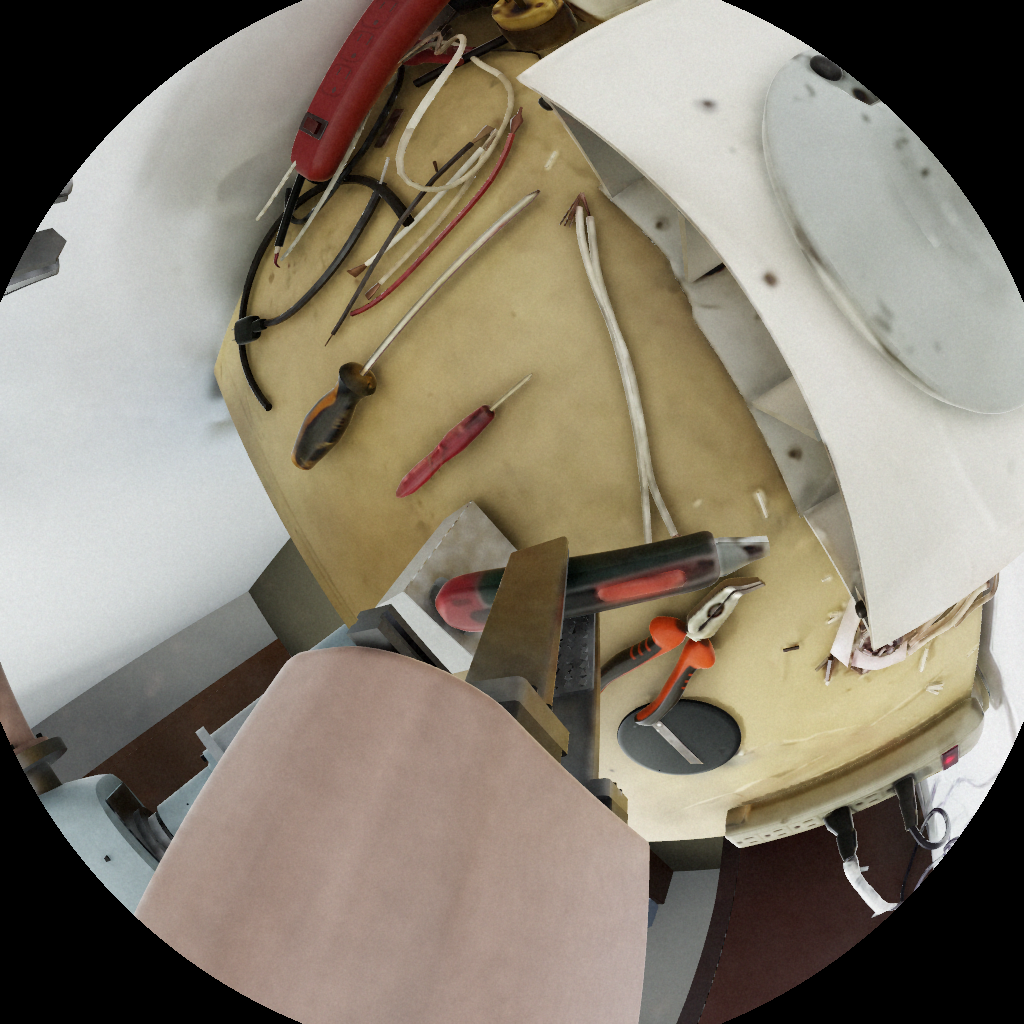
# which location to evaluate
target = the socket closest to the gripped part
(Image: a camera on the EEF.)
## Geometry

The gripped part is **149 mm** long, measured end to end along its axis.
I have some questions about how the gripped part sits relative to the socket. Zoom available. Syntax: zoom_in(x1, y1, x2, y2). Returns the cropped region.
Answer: zoom_in(340, 420, 700, 780)
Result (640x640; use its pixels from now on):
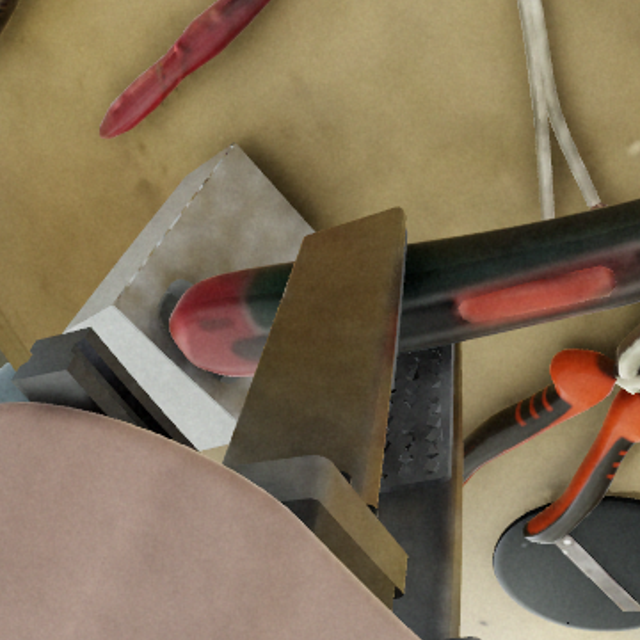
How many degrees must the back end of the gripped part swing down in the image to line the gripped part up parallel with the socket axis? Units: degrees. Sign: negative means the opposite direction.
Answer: -12
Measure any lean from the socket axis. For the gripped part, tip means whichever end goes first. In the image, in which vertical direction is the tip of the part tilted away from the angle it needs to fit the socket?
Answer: Up
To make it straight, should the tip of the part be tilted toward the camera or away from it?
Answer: The tip should be tilted 8° away from the camera.
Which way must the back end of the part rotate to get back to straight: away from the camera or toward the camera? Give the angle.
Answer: Toward the camera, 8°
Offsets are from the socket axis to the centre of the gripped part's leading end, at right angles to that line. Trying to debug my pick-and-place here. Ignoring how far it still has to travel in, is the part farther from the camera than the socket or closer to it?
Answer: Closer
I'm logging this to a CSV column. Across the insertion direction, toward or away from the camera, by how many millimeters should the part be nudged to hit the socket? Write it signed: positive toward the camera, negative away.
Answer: -8
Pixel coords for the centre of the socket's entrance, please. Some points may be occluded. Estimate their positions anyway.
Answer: [205, 331]
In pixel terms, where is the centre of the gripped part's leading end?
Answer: [190, 332]
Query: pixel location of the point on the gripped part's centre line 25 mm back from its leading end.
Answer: [262, 321]
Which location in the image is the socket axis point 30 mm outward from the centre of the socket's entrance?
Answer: [274, 300]
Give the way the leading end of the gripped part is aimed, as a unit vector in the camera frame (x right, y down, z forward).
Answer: [-0.86, 0.25, 0.45]
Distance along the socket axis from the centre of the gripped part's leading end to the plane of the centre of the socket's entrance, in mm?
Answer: 3 mm
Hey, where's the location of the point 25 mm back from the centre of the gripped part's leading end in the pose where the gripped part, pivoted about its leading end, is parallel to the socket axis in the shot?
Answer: [248, 306]
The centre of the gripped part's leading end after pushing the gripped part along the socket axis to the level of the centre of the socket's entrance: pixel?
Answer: [185, 334]
